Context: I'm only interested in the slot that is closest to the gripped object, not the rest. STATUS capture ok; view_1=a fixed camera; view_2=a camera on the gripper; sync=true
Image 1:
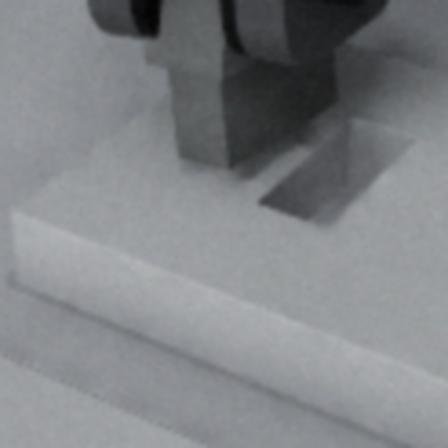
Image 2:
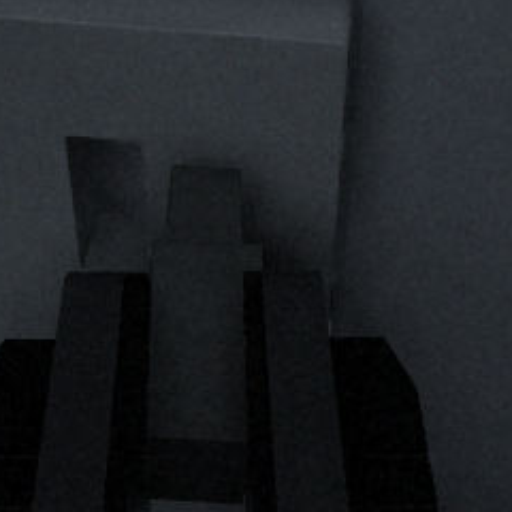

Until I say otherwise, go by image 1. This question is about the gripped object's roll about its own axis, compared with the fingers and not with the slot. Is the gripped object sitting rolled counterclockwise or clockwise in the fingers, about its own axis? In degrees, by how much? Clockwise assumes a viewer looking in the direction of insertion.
clockwise, 6°
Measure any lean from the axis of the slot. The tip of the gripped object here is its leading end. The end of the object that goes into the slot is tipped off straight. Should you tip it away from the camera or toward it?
away
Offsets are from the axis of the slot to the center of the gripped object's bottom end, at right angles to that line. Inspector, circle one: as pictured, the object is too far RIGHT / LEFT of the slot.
Left
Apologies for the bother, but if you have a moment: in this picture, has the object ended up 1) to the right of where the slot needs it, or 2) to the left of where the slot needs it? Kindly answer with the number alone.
2
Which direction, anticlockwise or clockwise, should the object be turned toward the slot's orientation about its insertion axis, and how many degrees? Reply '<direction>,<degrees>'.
anticlockwise,7
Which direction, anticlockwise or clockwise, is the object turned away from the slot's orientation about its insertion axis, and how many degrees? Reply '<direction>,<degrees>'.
clockwise,7
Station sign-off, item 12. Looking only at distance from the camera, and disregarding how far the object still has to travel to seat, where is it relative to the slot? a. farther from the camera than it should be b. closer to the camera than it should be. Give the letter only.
a
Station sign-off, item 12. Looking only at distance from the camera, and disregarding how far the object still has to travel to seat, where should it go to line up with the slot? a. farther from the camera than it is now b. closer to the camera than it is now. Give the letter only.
b
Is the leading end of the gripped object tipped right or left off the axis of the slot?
right
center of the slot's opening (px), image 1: [340, 168]
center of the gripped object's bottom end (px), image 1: [259, 128]
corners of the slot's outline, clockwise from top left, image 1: [255, 202], [352, 116], [418, 137], [326, 227]
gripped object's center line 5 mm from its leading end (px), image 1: [256, 83]
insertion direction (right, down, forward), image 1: [-0.03, 0.80, 0.60]
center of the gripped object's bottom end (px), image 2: [197, 230]
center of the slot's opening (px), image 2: [109, 210]
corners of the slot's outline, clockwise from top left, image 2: [64, 136], [142, 143], [151, 278], [81, 271]
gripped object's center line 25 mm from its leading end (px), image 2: [195, 465]
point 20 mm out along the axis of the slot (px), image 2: [62, 377]
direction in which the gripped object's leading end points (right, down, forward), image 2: [0.01, -0.62, 0.79]
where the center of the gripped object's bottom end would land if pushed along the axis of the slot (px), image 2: [200, 218]
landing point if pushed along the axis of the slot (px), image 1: [259, 142]
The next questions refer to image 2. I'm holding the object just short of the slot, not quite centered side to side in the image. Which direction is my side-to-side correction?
Leftward.
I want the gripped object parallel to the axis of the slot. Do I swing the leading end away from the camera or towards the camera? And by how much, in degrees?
0°
